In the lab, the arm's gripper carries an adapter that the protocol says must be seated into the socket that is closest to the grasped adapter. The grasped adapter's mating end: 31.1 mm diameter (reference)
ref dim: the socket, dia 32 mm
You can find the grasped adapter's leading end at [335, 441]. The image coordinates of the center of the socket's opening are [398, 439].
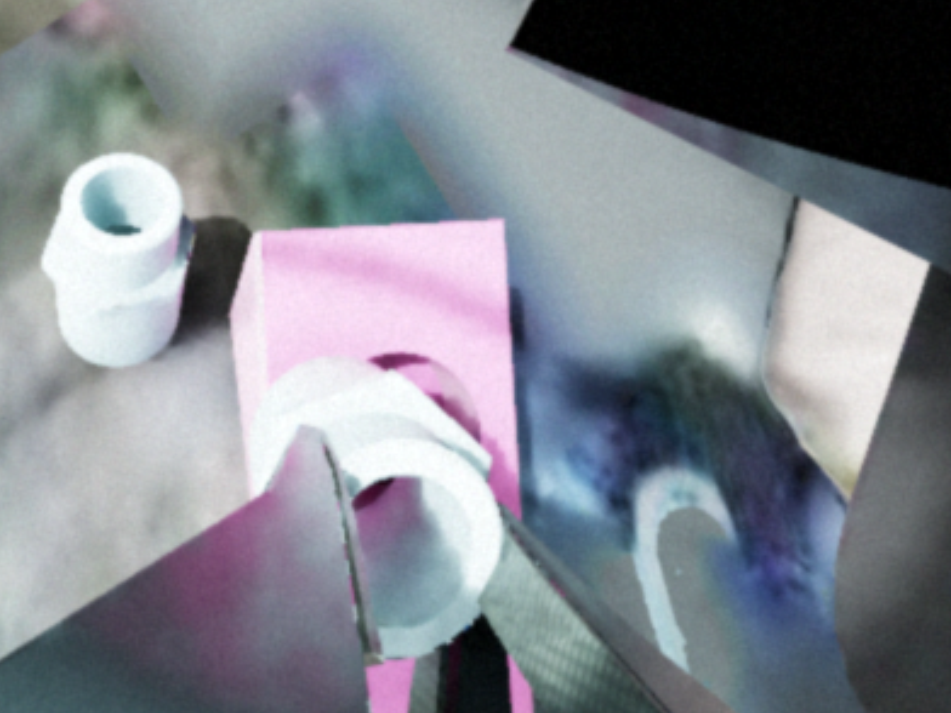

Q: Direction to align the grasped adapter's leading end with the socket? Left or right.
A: Right

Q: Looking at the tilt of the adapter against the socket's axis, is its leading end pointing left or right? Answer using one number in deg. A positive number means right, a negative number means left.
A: 0
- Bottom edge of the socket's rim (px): [398, 527]
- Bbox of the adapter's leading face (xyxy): [249, 355, 417, 528]
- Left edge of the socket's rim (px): [312, 442]
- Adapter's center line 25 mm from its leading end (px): [355, 474]
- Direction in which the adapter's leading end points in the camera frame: [-0.18, 0.08, 0.98]
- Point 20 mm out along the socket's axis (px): [421, 465]
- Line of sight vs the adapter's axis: 14°
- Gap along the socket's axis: 2 mm
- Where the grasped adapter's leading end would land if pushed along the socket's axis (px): [334, 439]
